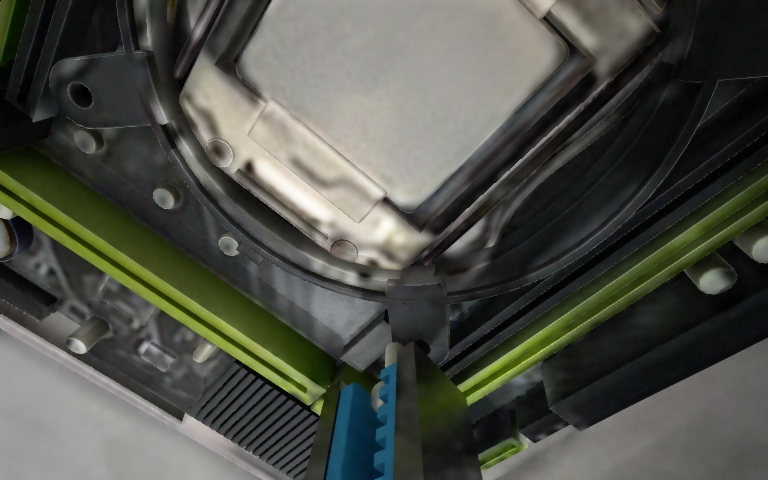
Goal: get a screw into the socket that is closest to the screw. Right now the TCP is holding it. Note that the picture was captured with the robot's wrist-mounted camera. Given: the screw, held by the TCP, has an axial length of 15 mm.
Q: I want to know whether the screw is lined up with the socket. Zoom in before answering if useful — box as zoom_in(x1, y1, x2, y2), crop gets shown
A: zoom_in(340, 280, 450, 390)
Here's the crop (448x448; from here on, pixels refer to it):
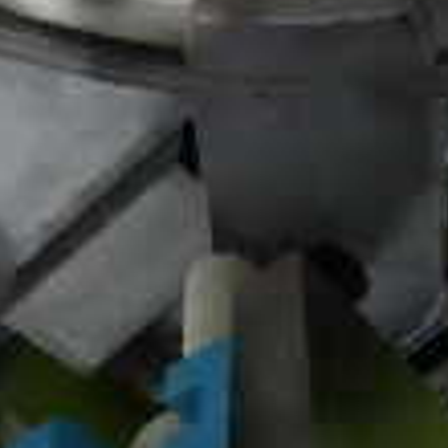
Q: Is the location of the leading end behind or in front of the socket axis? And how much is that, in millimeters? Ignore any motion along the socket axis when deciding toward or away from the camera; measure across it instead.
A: behind, 0.6 mm
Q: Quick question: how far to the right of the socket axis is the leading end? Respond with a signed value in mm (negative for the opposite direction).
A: -5.2
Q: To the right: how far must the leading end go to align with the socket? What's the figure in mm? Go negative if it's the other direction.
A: 5.2
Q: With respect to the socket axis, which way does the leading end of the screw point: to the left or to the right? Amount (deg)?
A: left, 6.5°
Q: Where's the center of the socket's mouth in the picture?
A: x=327, y=278
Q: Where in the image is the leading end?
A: x=224, y=276
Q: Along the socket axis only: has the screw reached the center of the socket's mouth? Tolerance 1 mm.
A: yes
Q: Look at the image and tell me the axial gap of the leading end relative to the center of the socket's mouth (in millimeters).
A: 0.5 mm
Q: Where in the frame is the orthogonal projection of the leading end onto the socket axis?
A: x=326, y=285
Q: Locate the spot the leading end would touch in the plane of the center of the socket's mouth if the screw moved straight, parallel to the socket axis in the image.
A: x=226, y=270
